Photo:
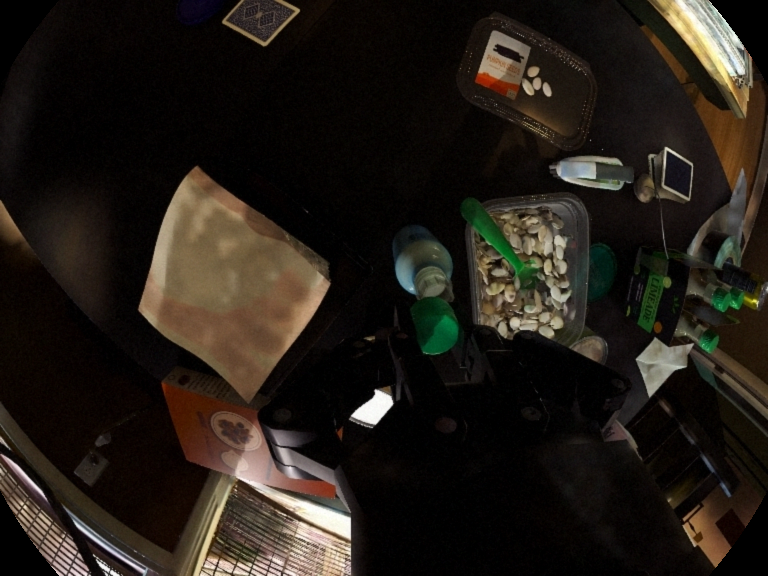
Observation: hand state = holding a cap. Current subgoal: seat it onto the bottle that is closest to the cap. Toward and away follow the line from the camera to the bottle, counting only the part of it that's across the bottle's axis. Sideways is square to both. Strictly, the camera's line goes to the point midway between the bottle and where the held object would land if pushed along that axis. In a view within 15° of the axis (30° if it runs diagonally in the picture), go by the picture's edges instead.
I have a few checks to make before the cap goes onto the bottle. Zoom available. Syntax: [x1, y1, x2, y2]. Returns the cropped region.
[380, 240, 480, 340]
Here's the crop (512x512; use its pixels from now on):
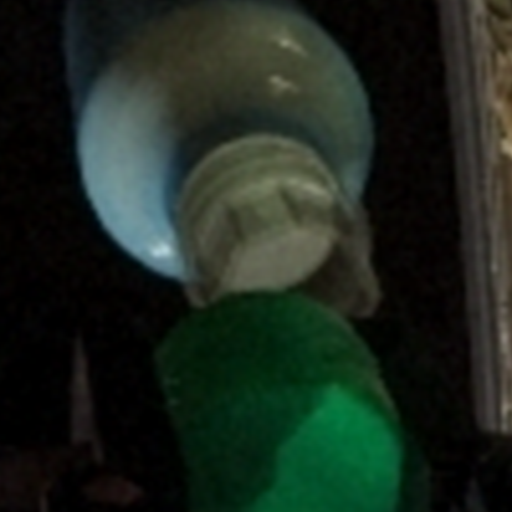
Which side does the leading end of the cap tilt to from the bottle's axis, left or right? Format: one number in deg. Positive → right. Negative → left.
0
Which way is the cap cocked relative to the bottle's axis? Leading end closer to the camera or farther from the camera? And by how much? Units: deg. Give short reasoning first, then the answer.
If it were straight, the cap would be seen about 27° from end-on
It's seen about 32° from end-on
Its rear end leans 32 - 27 = 5° farther from the camera, so its leading end points closer to the camera
=> 5° closer
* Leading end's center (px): (255, 393)
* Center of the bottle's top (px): (297, 299)
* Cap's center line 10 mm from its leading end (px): (272, 442)
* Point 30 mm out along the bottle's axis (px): (345, 408)
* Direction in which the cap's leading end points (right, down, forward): [-0.04, -0.41, 0.91]
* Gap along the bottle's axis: 21.4 mm
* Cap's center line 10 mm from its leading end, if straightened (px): (269, 435)
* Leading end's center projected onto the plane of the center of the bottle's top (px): (230, 317)
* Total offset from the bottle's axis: 8.3 mm
